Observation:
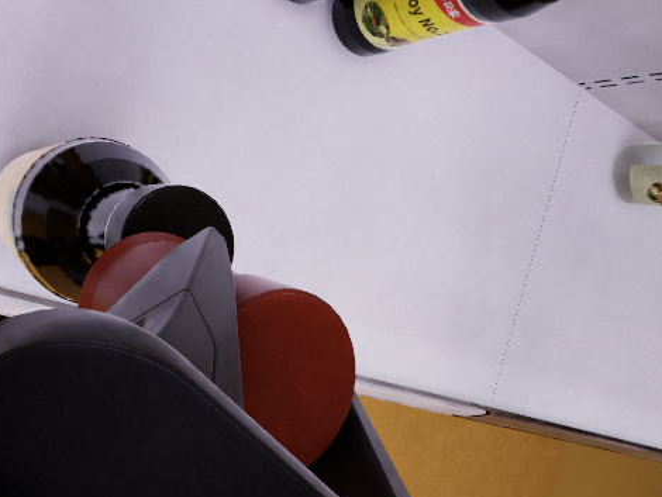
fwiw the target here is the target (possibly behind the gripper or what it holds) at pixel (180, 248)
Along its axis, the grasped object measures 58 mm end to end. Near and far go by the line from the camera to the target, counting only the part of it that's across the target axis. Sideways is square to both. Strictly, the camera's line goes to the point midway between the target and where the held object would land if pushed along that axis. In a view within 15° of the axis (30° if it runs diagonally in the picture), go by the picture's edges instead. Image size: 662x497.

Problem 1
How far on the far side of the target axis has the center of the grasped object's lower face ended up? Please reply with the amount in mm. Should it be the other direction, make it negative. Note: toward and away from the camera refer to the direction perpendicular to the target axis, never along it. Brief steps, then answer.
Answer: Leading end at (153, 308), target at (180, 248)
Gap along the axis ≈ 8.2 mm
Pushed straight on, it lands at (143, 301)
Its miss has a component of 7.7 px to the near side
Scale that way ≈ 3.54 px/mm
Offset = 7.7 / 3.54 = 2.2 mm
Final answer: -2.2
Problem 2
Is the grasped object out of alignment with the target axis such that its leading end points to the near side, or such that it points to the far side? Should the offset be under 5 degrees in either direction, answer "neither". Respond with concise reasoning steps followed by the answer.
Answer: If it were straight, the grasped object would be seen about 23° from end-on
It's seen about 26° from end-on
Its back end leans 26 - 23 = 3° to the far side, so its leading end points to the near side
Final answer: neither
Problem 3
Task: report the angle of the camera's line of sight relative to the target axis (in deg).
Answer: 22
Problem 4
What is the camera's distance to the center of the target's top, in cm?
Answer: 15.7 cm
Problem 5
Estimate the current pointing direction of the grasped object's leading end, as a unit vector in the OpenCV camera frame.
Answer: [-0.50, -0.10, 0.86]
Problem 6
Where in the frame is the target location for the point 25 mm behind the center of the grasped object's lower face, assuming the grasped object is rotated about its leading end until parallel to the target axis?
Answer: (191, 334)
